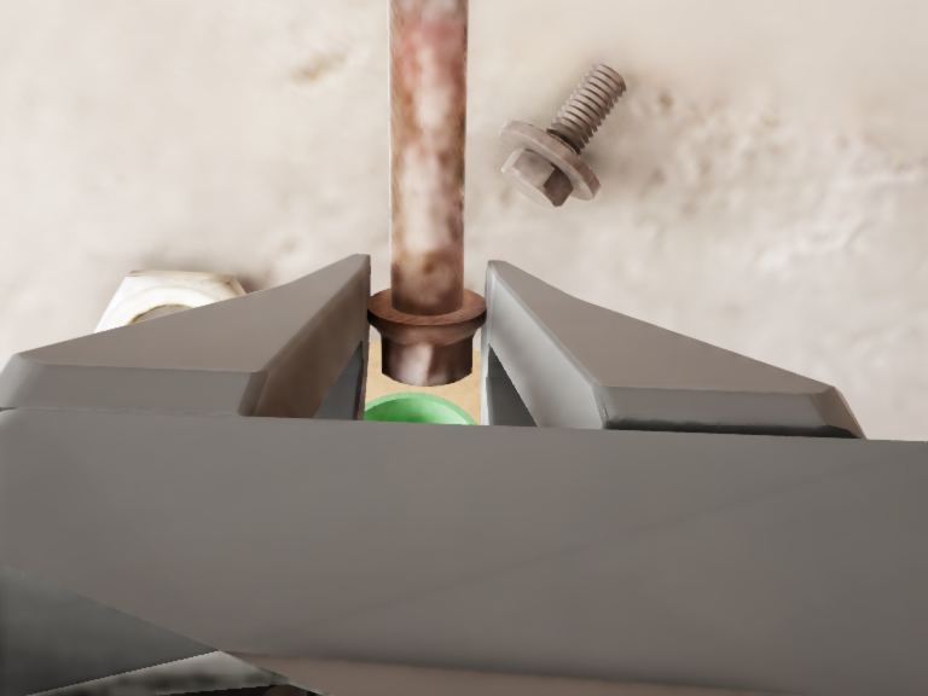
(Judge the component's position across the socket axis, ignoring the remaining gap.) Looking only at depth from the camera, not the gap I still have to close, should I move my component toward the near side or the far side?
Toward the near side.

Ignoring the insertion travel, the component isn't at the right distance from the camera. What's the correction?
Bring it closer to the camera.

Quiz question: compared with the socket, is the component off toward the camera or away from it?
Away from it

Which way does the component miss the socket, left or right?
right

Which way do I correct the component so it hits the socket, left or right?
left

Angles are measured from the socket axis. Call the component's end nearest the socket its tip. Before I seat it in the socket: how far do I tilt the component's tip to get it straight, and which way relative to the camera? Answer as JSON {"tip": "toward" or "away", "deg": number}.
{"tip": "away", "deg": 31}

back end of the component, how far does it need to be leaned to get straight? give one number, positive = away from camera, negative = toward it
-31°

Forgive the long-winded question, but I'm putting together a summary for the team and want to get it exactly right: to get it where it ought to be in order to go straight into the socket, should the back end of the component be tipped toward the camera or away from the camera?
Toward
